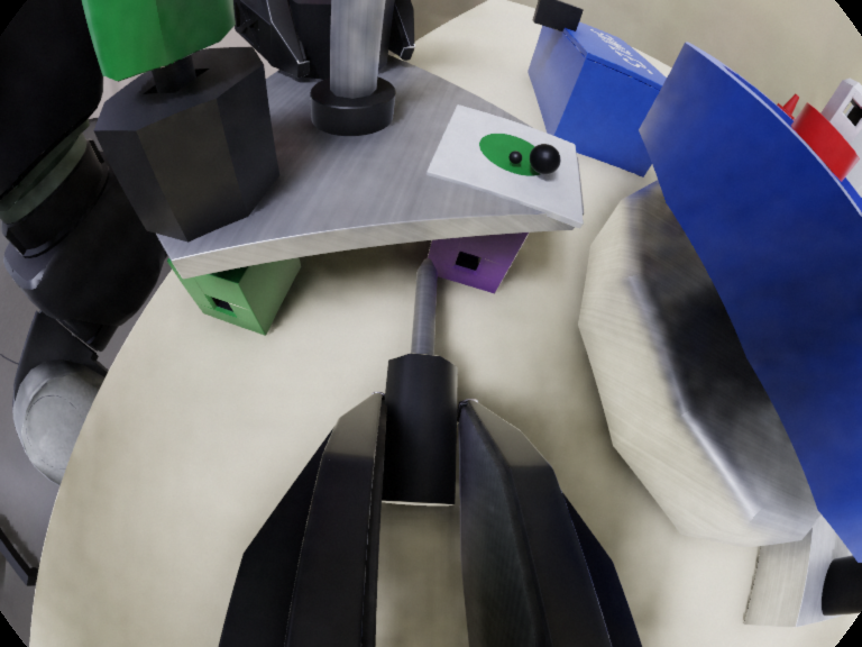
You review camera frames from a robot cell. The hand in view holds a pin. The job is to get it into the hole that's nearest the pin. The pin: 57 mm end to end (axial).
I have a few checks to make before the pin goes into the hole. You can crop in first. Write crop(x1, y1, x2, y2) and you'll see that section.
crop(380, 180, 570, 370)
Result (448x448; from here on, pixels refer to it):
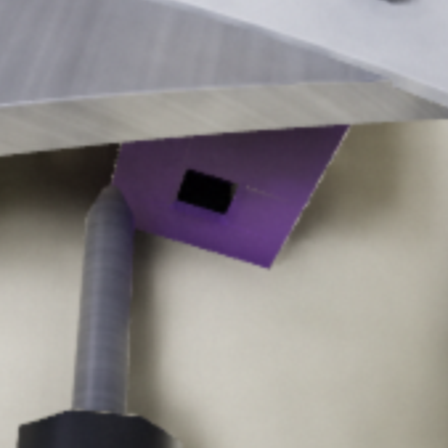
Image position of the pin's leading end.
(111,190)
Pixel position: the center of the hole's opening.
(206,195)
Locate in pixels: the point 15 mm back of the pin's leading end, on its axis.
(104,308)
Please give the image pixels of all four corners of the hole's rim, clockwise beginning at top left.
(185,171), (238,186), (225,219), (175,204)
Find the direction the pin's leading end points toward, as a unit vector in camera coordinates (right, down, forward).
[0.04, -0.86, 0.51]
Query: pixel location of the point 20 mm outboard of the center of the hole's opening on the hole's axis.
(170,341)
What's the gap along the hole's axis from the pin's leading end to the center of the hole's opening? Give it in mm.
6.5 mm
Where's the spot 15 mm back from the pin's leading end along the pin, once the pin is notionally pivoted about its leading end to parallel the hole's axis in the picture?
(73,304)
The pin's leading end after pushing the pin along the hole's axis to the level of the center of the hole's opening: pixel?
(126,147)
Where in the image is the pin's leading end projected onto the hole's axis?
(195,239)
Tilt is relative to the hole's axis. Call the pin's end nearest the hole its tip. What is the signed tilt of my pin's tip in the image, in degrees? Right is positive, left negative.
-11°
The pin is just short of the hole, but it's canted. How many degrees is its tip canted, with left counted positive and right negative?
+11°
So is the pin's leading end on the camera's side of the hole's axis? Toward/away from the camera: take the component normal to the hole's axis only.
yes
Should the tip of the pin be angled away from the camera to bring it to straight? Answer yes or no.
no
